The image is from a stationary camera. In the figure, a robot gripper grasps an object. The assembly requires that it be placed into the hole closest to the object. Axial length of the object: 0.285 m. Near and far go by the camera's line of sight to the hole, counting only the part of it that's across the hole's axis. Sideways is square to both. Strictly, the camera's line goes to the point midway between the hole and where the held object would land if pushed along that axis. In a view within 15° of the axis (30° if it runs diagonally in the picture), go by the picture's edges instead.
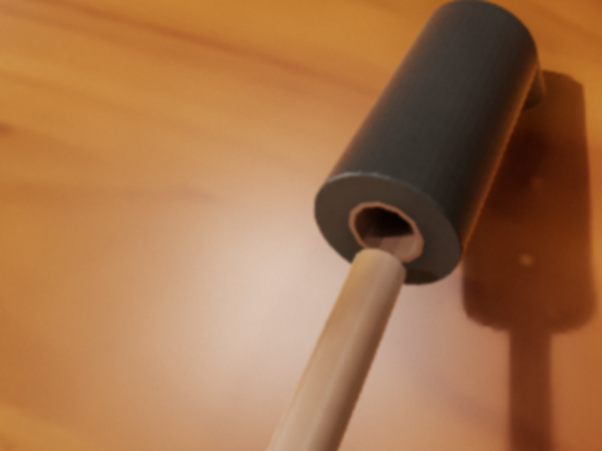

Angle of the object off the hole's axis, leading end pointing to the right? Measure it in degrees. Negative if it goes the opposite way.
-3

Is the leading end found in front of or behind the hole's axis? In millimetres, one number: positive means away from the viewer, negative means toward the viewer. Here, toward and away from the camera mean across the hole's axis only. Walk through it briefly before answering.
Leading end at (381, 264), hole at (385, 233)
Gap along the axis ≈ 4.8 mm
Pushed straight in, it lands at (392, 241)
Its miss has a component of 4.5 px away from the viewer
Scale that way ≈ 3.65 px/mm
Offset = 4.5 / 3.65 = 1.2 mm
=> 1.2

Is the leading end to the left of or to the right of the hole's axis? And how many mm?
right, 1.7 mm

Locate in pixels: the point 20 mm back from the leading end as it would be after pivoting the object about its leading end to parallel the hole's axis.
(328, 371)

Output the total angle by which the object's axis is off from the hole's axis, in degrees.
4°
